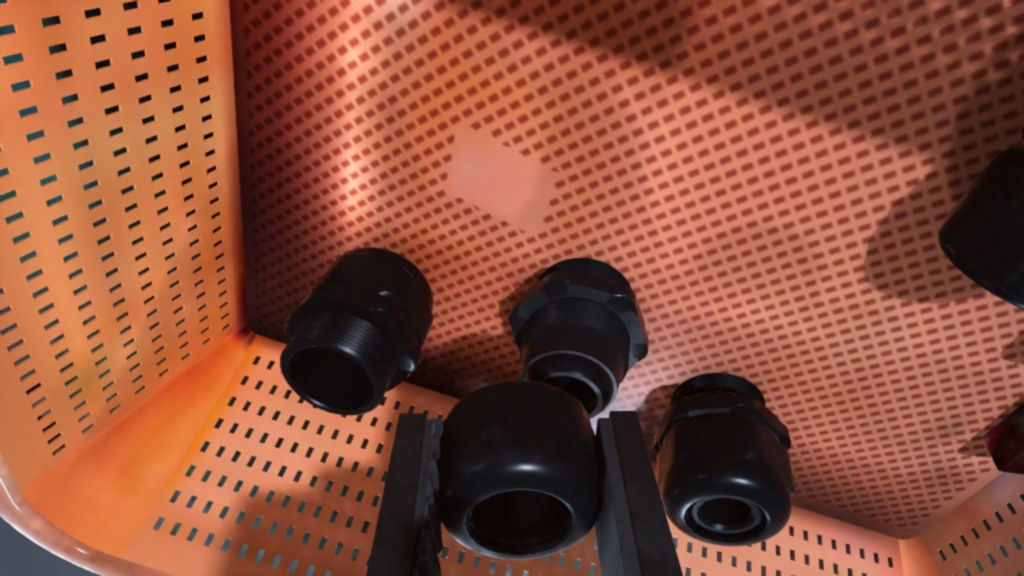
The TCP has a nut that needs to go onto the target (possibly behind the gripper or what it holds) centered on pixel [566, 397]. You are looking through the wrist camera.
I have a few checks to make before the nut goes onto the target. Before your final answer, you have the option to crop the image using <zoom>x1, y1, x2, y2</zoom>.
<zoom>410, 240, 690, 520</zoom>
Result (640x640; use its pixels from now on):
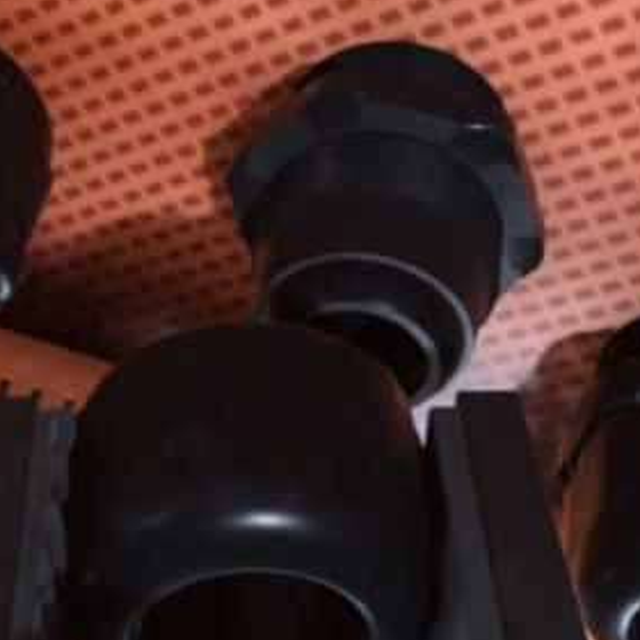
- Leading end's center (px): [245, 439]
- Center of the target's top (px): [358, 360]
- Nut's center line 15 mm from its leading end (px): [249, 550]
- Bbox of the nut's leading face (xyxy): [76, 317, 413, 546]
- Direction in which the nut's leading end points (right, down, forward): [-0.02, -0.58, 0.81]
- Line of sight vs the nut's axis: 49°
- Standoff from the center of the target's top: 16 mm
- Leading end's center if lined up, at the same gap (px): [340, 464]
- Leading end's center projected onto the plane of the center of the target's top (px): [269, 338]
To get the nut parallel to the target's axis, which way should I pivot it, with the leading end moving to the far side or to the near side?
Near side
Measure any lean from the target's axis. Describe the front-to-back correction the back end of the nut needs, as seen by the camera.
Leaning away from the camera
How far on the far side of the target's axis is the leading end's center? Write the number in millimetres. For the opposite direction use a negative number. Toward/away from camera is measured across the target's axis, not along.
-1
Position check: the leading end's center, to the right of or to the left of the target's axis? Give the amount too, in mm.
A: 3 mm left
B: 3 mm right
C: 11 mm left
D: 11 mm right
C
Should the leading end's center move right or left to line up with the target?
Right
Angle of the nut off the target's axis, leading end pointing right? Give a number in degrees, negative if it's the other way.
-12
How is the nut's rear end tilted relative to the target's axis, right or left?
Right
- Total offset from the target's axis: 11 mm
